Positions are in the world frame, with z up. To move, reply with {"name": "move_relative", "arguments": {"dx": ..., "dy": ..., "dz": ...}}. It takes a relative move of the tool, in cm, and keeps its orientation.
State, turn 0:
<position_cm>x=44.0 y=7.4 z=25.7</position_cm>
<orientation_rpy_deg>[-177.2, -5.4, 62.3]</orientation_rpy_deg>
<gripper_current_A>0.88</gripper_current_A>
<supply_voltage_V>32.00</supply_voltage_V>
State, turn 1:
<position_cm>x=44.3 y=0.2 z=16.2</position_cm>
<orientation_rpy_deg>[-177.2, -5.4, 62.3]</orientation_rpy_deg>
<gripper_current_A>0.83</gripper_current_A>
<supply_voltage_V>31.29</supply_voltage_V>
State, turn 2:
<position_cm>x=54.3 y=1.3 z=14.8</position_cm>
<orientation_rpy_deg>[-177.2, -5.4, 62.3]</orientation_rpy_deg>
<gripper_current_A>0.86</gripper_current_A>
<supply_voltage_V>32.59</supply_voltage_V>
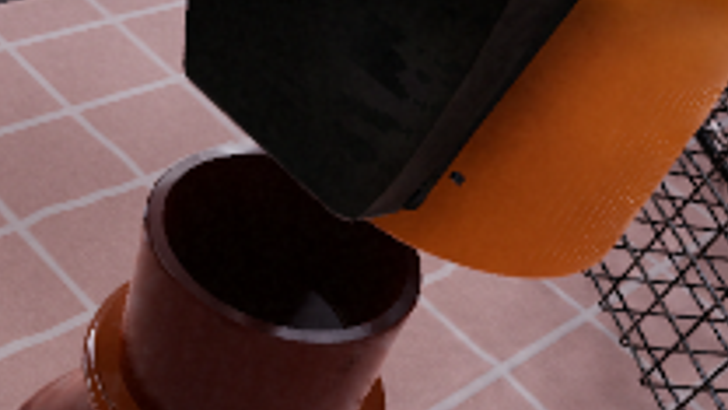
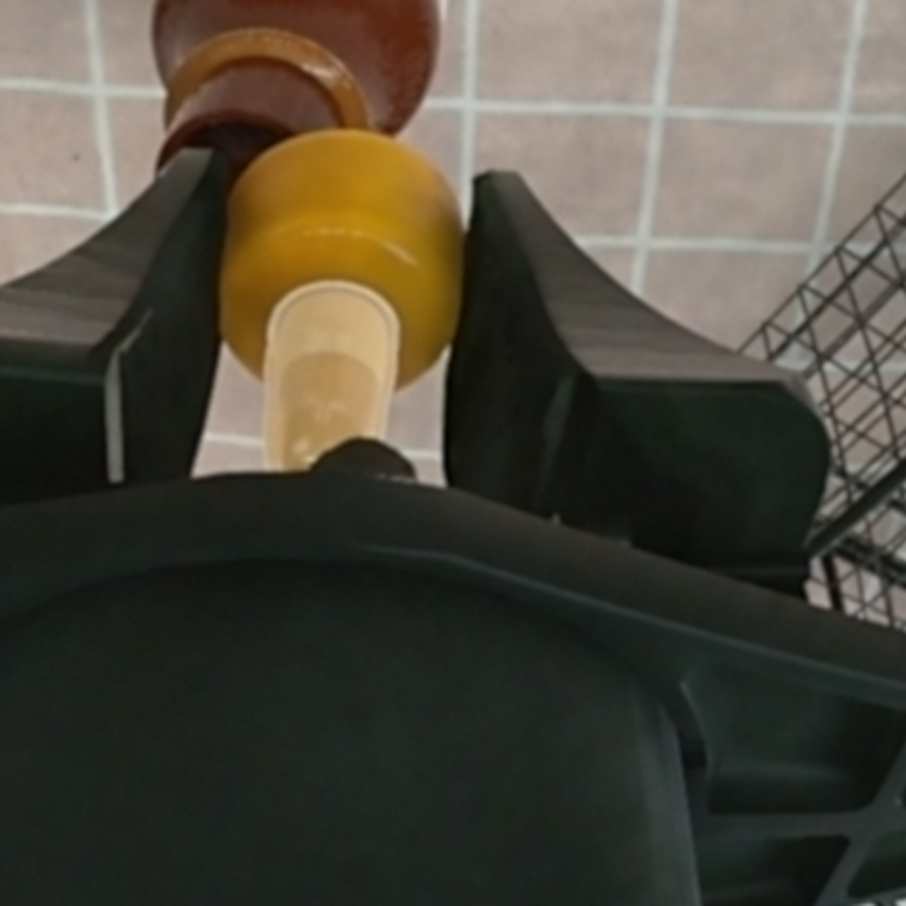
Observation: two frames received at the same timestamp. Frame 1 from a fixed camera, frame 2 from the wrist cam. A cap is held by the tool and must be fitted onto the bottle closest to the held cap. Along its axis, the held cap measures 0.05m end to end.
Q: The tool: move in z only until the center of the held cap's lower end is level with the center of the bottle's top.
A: {"name": "move_relative", "arguments": {"dx": 0.0, "dy": 0.0, "dz": -0.5}}
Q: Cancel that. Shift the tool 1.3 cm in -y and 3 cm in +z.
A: {"name": "move_relative", "arguments": {"dx": 0.0, "dy": -1.3, "dz": 3.0}}
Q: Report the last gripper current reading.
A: 0.86 A
